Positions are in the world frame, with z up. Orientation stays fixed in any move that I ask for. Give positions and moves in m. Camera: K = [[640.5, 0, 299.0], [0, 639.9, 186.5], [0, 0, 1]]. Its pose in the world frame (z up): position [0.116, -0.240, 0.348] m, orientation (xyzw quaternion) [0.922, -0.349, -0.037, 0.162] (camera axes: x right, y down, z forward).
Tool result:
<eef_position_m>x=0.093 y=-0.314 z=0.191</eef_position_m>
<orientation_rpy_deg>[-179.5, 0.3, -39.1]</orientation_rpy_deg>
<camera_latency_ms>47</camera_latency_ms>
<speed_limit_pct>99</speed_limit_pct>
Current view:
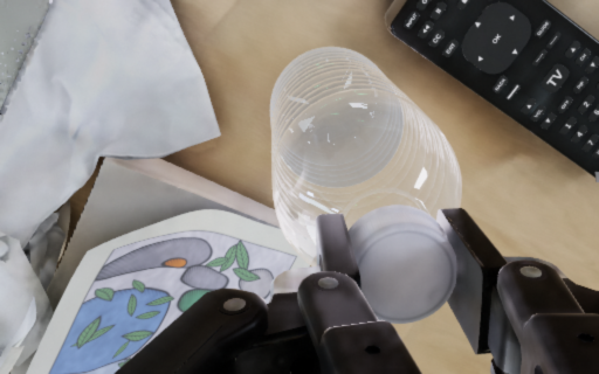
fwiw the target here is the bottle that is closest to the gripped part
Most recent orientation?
[-179.5, 0.3, -39.1]
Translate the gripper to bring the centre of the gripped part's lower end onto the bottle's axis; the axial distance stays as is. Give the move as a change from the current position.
x=0.000 y=0.000 z=0.000
